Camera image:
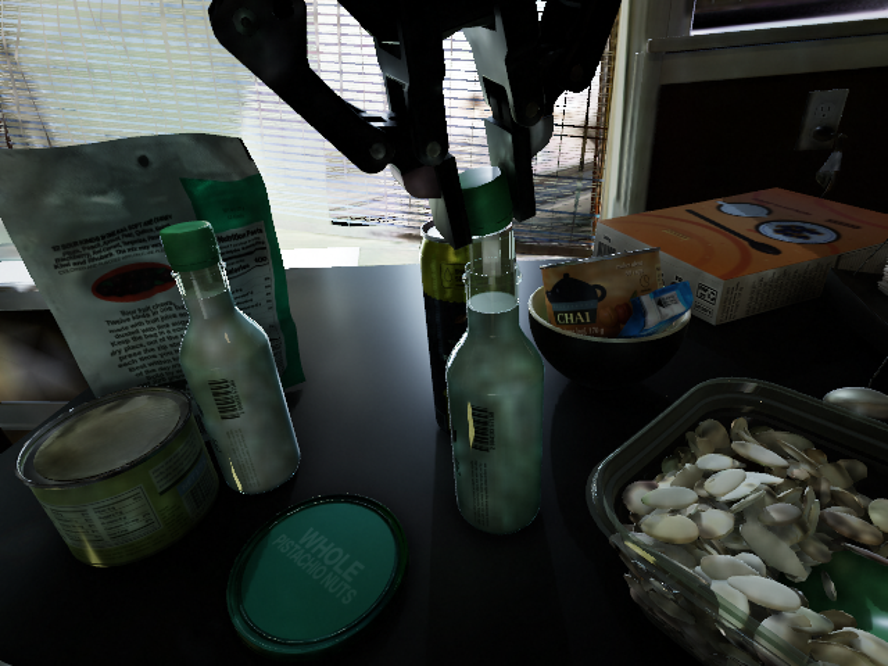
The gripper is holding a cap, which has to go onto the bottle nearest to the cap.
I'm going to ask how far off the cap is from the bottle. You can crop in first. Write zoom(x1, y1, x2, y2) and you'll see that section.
zoom(390, 140, 530, 280)
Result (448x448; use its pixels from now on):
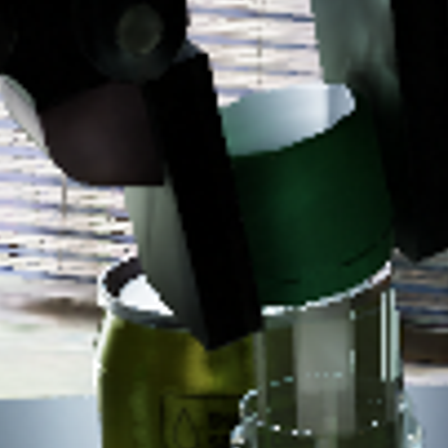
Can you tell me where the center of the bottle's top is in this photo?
[322, 300]
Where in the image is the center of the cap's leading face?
[302, 264]
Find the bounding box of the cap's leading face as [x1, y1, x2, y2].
[211, 221, 394, 311]
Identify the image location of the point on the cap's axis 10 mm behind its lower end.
[285, 193]
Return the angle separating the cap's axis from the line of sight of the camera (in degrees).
66
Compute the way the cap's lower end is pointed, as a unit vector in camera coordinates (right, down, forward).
[0.25, 0.78, 0.58]
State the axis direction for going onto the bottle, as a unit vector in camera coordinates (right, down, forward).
[0.07, 0.88, 0.47]
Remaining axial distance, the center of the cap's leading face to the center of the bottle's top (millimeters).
5.9 mm
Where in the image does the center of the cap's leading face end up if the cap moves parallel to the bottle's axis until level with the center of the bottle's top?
[303, 308]
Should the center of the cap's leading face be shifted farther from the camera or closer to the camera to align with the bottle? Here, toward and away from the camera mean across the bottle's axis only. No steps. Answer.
farther
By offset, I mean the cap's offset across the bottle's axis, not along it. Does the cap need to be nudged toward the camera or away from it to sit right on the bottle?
Away from it
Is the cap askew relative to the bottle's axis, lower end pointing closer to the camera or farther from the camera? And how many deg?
9 degrees farther
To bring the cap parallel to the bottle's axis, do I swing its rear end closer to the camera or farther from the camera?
farther
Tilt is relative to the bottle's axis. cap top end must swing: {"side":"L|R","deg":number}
{"side":"R","deg":10}
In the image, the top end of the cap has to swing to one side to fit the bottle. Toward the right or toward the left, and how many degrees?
Toward the right, 10°
